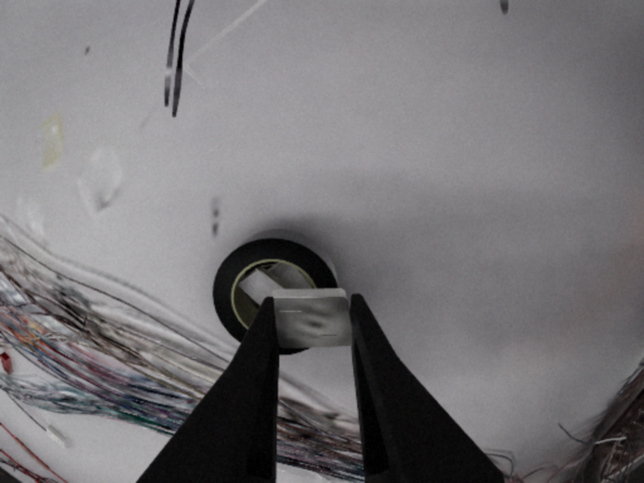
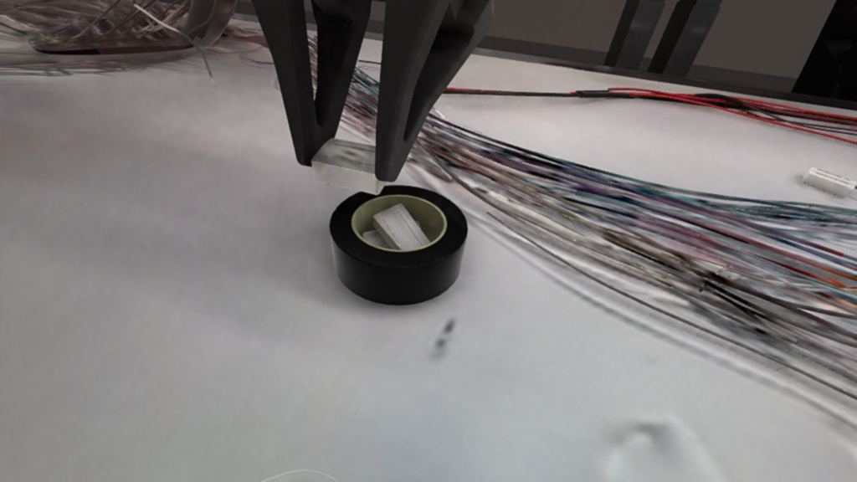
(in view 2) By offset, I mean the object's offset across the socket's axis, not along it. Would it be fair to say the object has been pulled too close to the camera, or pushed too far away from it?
pushed

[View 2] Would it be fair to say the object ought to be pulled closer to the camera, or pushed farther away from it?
pulled

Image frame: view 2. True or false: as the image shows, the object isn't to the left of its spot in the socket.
False
